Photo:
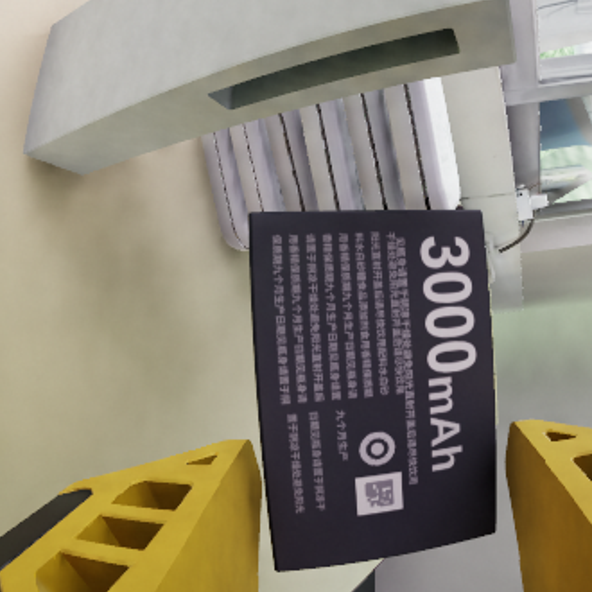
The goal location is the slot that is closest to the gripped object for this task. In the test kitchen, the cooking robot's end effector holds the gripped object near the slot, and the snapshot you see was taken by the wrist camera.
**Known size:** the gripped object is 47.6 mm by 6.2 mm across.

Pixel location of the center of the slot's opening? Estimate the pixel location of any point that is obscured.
(326, 70)
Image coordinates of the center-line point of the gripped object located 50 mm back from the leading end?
(384, 461)
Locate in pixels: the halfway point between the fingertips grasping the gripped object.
(382, 449)
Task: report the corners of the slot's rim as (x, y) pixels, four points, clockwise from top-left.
(205, 94), (452, 27), (461, 53), (229, 110)
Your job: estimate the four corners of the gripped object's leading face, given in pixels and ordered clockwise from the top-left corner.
(248, 210), (483, 208), (470, 214), (248, 217)
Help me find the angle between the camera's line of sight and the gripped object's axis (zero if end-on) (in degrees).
79°
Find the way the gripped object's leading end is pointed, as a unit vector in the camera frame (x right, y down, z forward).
[-0.06, -0.99, 0.14]
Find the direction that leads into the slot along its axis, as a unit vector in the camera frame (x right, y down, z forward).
[-0.06, -0.98, 0.20]
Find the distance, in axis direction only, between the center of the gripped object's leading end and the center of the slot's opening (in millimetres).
24.6 mm
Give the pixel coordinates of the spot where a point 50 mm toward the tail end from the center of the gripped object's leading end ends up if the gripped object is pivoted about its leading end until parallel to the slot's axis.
(384, 466)
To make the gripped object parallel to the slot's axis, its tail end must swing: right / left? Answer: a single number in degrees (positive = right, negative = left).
0
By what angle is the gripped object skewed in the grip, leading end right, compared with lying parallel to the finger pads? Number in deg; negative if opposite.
0
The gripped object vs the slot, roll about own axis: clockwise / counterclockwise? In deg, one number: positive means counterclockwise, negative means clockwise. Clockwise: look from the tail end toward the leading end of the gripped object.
-33
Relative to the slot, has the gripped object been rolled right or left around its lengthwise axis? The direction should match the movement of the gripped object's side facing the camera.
Right
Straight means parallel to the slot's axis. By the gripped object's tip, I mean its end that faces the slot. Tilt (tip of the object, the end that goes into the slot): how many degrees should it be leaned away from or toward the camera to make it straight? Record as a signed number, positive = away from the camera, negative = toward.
4°
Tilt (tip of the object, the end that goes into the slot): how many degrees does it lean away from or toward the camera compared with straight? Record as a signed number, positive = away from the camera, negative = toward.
-4°
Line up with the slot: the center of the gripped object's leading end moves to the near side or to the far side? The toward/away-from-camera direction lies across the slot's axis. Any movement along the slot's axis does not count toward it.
Near side
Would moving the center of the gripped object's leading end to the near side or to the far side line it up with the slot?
Near side
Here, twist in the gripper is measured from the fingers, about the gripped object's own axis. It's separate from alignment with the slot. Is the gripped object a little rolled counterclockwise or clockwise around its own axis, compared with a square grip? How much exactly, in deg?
Clockwise, 15°
